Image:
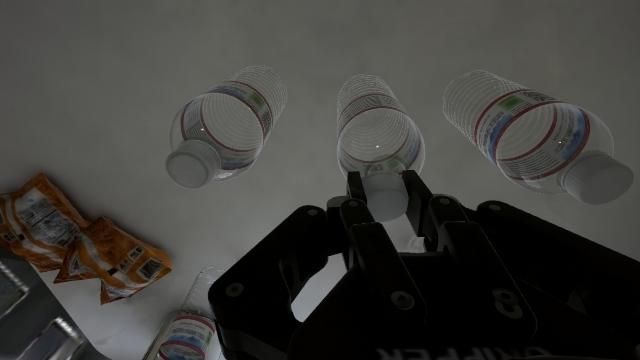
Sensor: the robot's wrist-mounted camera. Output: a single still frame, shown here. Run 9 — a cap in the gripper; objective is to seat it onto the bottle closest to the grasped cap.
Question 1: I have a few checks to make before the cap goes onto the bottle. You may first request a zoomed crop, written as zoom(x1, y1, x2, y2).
zoom(340, 140, 470, 270)
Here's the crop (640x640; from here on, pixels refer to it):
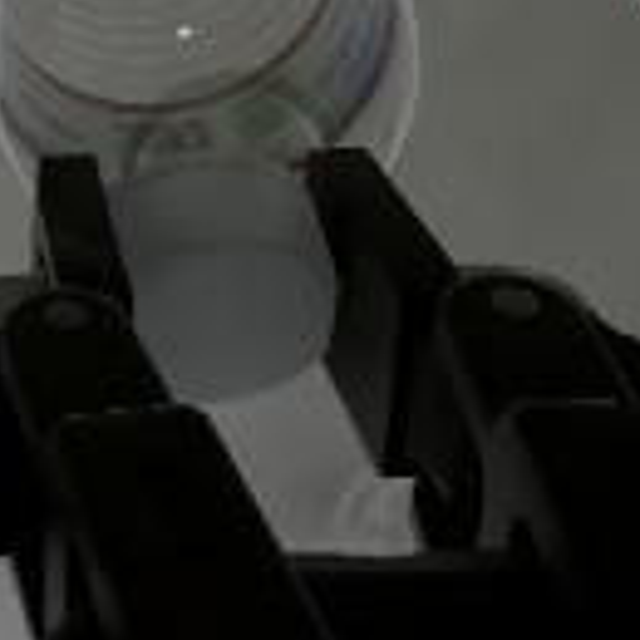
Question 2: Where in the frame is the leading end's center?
[197, 239]
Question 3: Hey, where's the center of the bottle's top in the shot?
[230, 177]
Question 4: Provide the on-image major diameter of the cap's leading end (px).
240
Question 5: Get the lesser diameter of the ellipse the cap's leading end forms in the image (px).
169
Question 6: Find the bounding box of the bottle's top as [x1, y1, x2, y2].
[115, 75, 347, 272]
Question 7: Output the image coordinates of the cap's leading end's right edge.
[315, 209]
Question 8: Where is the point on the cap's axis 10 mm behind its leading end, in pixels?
[211, 298]
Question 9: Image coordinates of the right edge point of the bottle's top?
[345, 145]
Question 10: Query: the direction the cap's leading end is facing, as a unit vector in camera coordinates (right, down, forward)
[0.00, -0.64, 0.77]
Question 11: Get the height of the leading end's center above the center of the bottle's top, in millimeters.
16.3
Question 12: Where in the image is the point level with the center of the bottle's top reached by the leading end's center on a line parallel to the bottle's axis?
[179, 172]
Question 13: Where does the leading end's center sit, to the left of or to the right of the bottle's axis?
Left
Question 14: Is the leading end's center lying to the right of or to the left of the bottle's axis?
Left
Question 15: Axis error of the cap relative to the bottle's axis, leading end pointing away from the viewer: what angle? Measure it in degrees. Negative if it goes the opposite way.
-10
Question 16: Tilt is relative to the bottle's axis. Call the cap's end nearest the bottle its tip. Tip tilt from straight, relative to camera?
10° toward the camera.
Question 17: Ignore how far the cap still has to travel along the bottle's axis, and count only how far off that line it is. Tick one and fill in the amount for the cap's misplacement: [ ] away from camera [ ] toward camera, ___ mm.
Toward camera, 2.8 mm
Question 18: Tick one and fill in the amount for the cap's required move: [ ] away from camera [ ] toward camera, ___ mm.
Away from camera, 2.8 mm
